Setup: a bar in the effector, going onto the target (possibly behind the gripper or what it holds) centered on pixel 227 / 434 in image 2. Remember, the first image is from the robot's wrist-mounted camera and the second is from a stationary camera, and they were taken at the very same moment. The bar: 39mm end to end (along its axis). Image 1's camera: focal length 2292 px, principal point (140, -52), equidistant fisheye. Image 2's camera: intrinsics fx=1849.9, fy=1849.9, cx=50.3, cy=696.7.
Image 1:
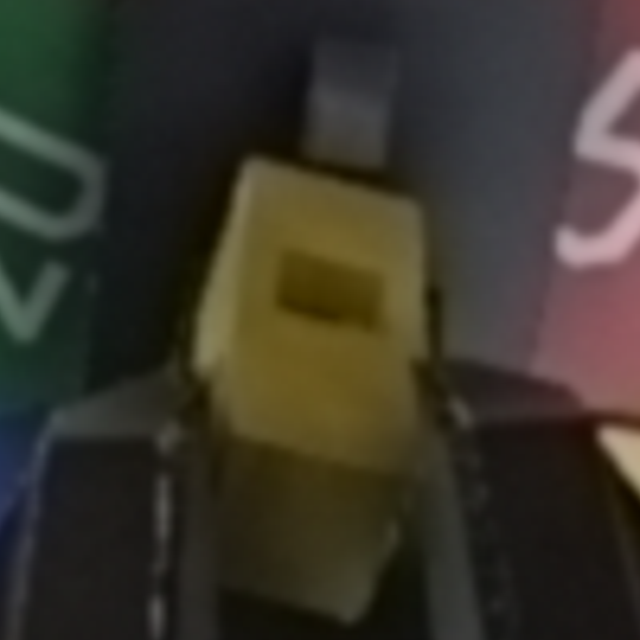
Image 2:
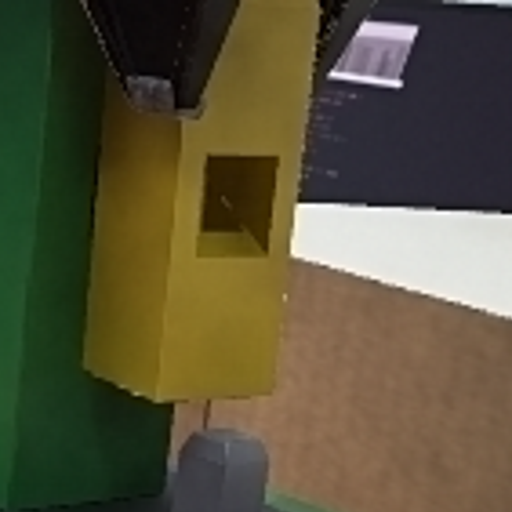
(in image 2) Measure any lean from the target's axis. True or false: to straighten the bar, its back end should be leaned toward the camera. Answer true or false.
false
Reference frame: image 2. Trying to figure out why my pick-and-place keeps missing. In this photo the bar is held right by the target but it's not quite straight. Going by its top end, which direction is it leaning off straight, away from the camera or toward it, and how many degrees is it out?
Toward the camera, 2°
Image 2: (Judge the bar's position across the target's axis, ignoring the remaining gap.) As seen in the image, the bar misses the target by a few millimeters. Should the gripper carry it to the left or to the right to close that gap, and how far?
To the right, 5.5 mm
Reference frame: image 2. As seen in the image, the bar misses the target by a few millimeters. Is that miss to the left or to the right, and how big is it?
To the left, 5.5 mm
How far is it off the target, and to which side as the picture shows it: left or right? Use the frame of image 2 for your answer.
5.5 mm to the left
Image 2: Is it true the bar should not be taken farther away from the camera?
Yes
